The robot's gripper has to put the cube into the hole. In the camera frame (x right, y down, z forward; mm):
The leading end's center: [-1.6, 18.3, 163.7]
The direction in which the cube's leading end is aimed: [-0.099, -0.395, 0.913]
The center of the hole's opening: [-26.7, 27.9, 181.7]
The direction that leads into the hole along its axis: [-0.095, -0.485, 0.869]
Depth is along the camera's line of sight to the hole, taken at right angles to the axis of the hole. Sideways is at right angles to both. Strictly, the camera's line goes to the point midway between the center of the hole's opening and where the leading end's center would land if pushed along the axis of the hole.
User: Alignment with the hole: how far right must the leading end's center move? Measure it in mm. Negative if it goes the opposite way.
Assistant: -24

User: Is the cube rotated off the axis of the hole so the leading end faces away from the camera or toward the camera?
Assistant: away

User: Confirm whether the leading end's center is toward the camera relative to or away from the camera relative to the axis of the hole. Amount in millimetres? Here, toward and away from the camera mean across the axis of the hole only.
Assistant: 17 mm toward
